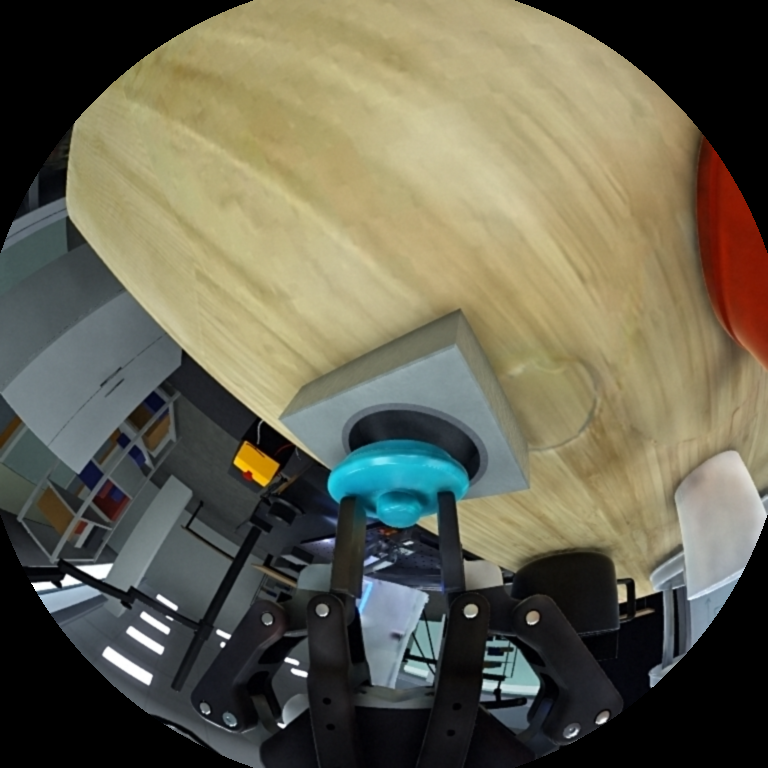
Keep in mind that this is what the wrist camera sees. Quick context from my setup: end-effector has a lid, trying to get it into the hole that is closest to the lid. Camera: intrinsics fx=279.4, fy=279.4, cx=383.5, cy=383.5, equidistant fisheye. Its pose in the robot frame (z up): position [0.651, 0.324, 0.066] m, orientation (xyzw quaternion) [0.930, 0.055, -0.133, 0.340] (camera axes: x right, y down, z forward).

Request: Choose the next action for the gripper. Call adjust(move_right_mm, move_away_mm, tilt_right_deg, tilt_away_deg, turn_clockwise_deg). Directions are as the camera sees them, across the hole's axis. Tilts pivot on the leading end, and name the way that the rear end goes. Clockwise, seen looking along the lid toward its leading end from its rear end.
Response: adjust(4.0, -2.9, -16, 0, 0)
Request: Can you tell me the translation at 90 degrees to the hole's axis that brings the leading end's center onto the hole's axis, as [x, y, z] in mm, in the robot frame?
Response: [4.3, 2.6, 0.0]
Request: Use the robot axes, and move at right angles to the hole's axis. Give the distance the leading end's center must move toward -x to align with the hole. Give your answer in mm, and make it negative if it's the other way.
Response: -4
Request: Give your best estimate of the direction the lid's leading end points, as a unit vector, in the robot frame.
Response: [-0.27, 0.02, -0.96]
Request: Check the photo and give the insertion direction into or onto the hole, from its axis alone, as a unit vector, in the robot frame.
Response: [0.00, 0.00, -1.00]
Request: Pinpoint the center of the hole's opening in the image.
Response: (411, 458)
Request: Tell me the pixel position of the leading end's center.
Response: (397, 472)
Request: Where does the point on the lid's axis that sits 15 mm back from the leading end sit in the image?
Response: (398, 504)
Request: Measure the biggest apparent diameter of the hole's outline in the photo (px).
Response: 134
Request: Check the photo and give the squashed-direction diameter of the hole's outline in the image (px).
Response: 78
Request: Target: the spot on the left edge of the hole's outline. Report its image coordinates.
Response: (347, 438)
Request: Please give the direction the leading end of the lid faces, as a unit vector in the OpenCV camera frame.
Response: [0.02, -0.66, 0.75]
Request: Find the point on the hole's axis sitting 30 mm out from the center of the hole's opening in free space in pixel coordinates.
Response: (393, 520)
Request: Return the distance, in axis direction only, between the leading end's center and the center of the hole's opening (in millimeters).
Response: 7
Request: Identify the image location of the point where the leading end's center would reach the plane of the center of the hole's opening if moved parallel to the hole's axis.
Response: (401, 459)
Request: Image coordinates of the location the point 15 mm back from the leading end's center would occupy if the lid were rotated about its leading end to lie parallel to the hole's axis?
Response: (387, 502)
